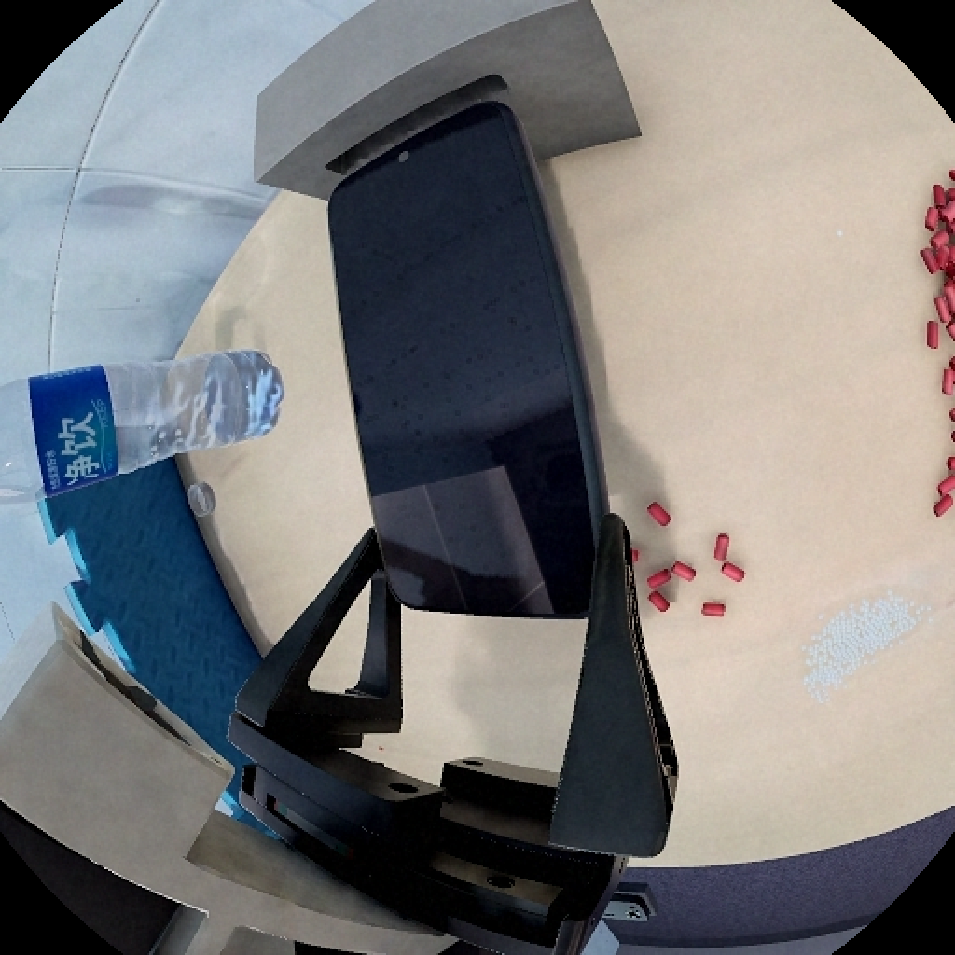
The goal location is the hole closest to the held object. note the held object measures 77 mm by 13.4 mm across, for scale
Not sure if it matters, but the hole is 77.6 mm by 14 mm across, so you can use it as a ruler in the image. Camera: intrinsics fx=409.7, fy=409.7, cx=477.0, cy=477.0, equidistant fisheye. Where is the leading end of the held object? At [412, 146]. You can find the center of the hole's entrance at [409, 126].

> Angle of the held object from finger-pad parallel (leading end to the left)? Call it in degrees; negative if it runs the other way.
0
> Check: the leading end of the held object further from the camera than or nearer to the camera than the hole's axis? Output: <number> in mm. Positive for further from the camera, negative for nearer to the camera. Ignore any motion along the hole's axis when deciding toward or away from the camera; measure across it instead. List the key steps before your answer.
Leading end at [412, 146], hole at [409, 126]
Gap along the axis ≈ 10.5 mm
Pushed straight in, it lands at [409, 125]
Its miss has a component of 0.8 px nearer to the camera
Scale that way ≈ 1.54 px/mm
Offset = 0.8 / 1.54 = 0.5 mm
So: -0.5
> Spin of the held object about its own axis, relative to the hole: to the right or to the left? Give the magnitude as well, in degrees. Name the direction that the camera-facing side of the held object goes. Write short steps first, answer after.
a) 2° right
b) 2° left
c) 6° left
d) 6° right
Across its leading end, its midline runs from [343, 189] to [498, 105]
Matched to the hole, that would run from [345, 189] to [497, 103]
So it's rolled about 2° to the right
So: a
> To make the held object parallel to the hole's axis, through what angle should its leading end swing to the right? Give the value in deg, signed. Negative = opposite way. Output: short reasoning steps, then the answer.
Leading end at [412, 146]
50 mm back along its center line: [432, 263]
If it were straight, that would be at [431, 268]
The difference has a component of 2.6 px to the right
At about 3.19 px/mm, that's 2.6 / 3.19 = 0.8 mm
Its back end leans asin(0.8 / 50) = 1° that way, so its leading end points to the left
So: 1
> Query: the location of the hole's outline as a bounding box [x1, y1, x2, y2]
[321, 71, 515, 176]
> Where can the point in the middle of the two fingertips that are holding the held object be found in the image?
[482, 530]
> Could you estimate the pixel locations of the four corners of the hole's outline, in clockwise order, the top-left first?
[321, 167], [496, 71], [515, 92], [346, 176]
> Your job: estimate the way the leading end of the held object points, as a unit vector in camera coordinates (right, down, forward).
[-0.18, -0.98, -0.10]
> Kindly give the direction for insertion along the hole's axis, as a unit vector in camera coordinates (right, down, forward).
[-0.16, -0.97, -0.20]
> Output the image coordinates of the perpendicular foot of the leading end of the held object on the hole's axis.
[412, 147]
